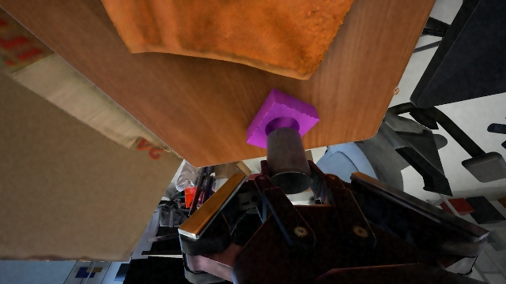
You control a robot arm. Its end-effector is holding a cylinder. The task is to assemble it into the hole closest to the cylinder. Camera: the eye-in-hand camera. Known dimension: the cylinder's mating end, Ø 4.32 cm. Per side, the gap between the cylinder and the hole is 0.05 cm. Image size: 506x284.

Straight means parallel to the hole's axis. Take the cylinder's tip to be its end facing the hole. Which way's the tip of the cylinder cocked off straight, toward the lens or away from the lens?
Away
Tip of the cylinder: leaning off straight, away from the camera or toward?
Away
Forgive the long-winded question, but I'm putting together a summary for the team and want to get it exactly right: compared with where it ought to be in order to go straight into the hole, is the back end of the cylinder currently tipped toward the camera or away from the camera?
Toward
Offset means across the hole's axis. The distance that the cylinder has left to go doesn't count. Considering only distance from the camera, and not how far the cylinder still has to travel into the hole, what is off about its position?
It is too far from the camera
